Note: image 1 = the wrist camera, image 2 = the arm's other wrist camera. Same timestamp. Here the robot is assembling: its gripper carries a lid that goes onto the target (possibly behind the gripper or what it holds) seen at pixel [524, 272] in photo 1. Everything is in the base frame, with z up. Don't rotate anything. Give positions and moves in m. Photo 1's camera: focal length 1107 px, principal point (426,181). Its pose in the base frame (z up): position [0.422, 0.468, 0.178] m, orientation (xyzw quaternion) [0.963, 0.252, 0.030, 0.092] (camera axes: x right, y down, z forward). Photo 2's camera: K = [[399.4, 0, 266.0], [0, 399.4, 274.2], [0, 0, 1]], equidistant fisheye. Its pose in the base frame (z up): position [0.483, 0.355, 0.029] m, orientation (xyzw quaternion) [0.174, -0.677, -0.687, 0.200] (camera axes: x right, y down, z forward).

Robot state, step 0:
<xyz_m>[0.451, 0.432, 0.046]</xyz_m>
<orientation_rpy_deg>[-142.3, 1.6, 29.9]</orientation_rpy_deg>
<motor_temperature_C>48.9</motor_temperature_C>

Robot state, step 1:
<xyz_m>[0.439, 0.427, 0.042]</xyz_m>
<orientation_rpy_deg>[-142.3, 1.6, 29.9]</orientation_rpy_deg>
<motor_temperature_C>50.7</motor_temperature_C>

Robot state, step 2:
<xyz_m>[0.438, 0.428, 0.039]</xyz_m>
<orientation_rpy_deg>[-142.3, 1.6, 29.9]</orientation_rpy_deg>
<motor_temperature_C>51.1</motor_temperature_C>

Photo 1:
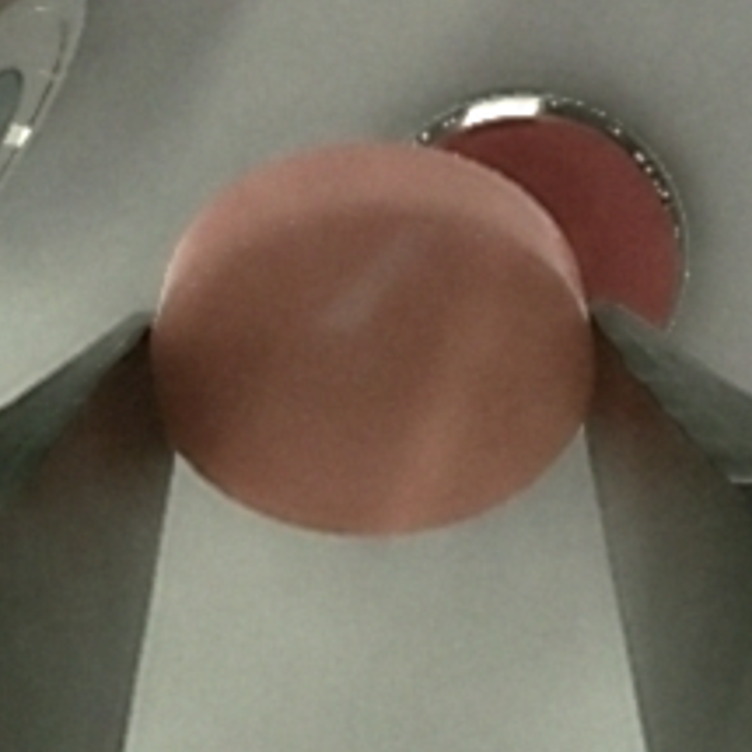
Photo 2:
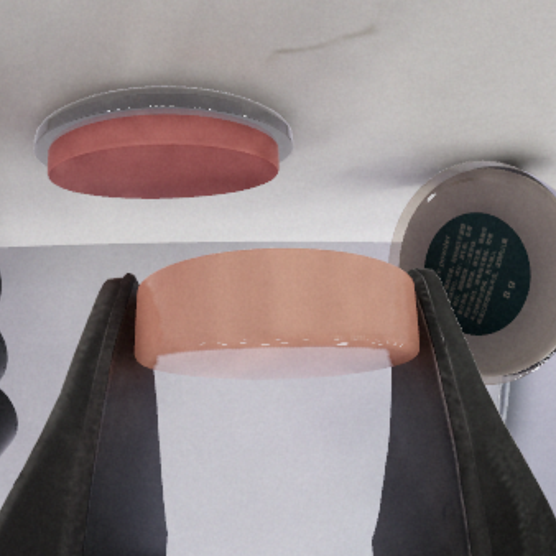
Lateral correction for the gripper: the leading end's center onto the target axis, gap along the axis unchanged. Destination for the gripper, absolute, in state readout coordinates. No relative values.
[0.458, 0.439, 0.039]
